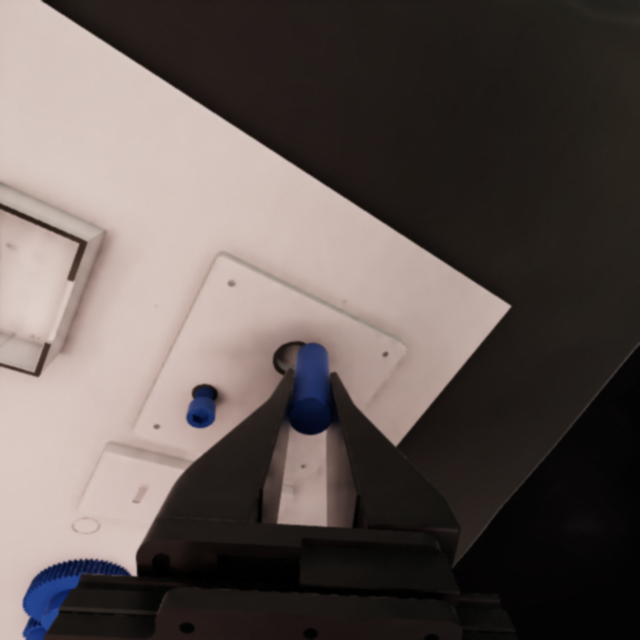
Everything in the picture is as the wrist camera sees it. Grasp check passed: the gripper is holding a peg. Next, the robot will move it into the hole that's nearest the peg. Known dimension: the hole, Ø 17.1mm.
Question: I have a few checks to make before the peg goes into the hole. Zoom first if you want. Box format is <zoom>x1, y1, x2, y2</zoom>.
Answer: <zoom>210, 270, 360, 420</zoom>
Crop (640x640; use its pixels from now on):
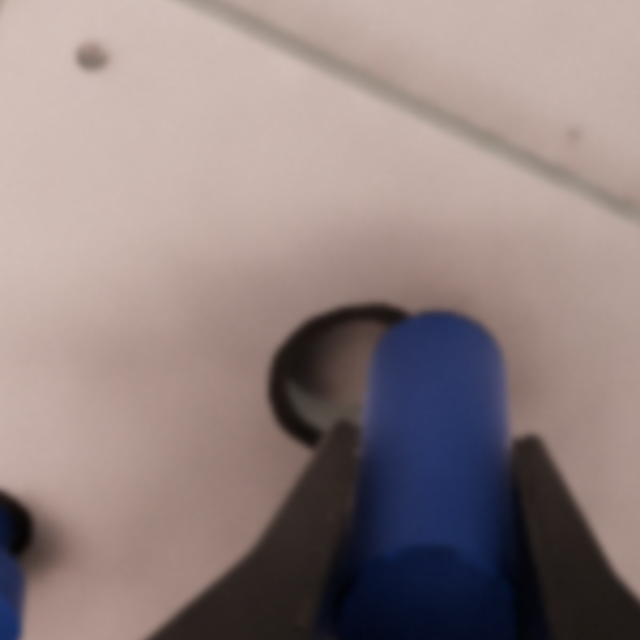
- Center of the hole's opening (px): (358, 381)
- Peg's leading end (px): (437, 372)
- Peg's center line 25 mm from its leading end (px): (433, 481)
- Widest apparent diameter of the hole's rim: 141 px
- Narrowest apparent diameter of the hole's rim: 117 px
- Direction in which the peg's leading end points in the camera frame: [-0.01, -0.34, 0.94]
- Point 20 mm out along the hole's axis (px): (380, 480)
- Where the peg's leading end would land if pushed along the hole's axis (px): (427, 340)
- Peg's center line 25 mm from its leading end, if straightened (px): (479, 502)

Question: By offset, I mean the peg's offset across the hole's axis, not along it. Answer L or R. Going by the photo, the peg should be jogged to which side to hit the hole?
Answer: L

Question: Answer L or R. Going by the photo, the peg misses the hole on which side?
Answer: R

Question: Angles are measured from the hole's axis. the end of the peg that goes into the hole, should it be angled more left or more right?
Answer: left

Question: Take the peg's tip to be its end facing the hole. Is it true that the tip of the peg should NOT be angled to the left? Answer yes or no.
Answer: no

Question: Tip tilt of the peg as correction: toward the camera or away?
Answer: As correction, the tip should be tilted 9° toward the camera.

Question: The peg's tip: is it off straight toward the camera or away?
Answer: Away, by 9°.

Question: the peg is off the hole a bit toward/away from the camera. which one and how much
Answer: toward, 3 mm

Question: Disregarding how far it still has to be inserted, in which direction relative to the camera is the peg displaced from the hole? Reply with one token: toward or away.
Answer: toward
